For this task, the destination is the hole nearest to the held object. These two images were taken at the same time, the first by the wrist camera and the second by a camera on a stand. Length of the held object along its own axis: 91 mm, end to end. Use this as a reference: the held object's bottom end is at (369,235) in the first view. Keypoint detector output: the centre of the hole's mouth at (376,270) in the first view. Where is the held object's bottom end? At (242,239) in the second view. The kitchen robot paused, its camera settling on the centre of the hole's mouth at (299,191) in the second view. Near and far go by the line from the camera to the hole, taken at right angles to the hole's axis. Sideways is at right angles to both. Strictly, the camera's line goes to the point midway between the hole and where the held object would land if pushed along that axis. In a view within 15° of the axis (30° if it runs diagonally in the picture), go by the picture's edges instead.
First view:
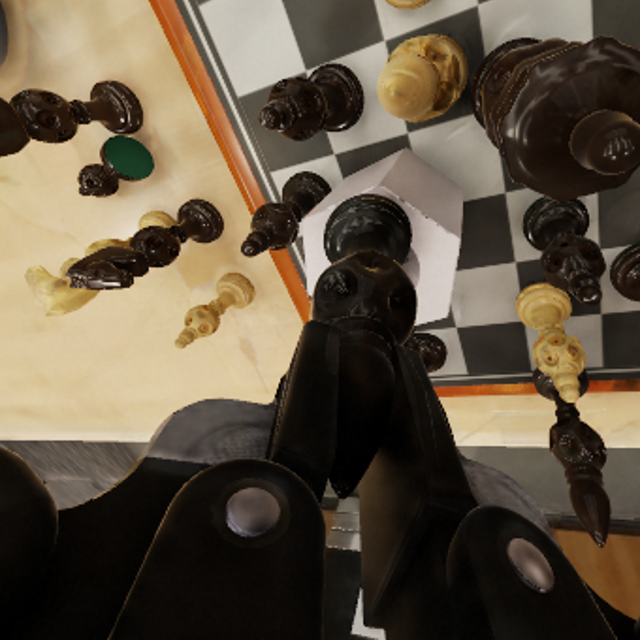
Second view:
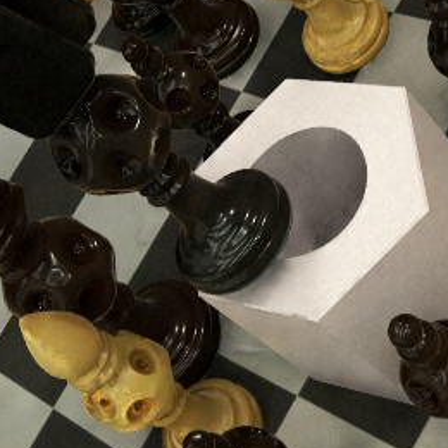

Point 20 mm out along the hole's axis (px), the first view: (363,298)
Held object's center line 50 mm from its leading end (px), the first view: (362,317)
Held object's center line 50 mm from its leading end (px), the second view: (94,124)
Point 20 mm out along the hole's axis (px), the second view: (257,152)
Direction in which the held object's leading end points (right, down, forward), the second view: [0.66, 0.52, 0.54]
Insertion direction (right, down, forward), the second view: [0.54, 0.45, 0.71]
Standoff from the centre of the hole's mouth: 5 mm
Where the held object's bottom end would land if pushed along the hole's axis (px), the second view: (252,248)
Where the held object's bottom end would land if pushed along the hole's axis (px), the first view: (372,229)
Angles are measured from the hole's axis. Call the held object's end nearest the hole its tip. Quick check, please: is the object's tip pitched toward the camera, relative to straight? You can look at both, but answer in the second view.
Yes
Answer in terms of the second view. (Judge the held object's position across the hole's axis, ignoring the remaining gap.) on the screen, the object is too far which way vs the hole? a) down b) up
a
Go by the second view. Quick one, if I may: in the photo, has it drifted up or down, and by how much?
Down, 18 mm
